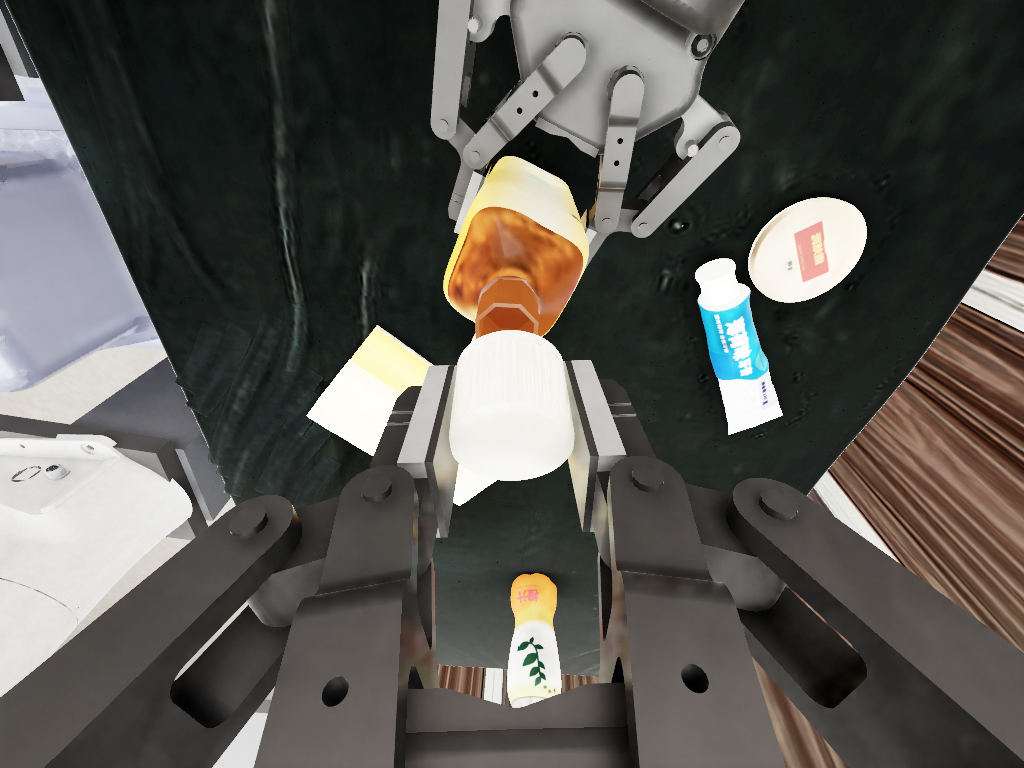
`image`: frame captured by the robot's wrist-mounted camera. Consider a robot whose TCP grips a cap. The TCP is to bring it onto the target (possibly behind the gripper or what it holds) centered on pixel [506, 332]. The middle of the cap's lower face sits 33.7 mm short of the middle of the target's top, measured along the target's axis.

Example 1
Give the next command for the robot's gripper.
Swing the cap's back end 4° left and 9° towards the camera, pivoting on its leading end. Shift the cap 2 mm left and 6 mm away from the camera. Then push it straight on.

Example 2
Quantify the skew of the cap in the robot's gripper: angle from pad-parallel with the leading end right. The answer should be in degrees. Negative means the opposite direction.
0

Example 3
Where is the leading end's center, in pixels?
(510, 372)

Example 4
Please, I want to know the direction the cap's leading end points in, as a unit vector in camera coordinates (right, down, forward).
[-0.02, -0.70, 0.71]

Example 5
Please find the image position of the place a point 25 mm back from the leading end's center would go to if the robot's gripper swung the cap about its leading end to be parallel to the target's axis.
(505, 435)

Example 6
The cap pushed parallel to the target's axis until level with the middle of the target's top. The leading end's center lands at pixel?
(515, 318)

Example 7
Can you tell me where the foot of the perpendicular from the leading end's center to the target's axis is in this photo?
(500, 389)
